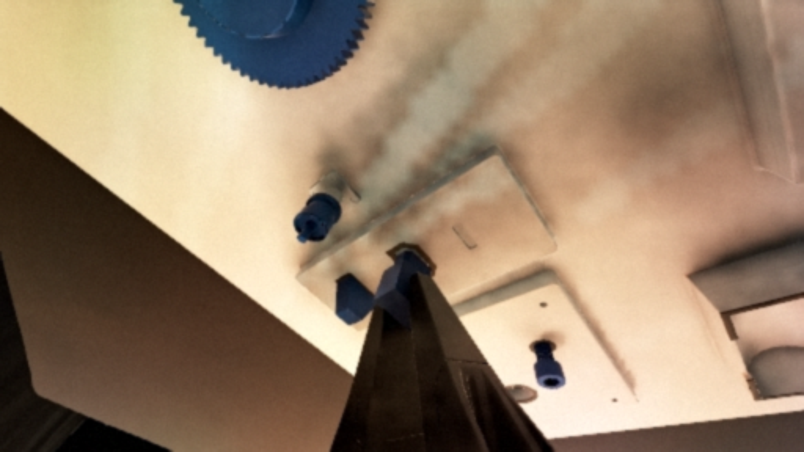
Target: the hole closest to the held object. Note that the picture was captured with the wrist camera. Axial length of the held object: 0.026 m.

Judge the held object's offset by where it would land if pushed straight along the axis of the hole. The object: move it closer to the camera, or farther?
Farther

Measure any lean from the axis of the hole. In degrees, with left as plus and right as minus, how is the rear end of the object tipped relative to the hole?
+2°

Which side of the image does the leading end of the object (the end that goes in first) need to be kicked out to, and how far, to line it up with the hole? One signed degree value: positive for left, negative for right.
2°
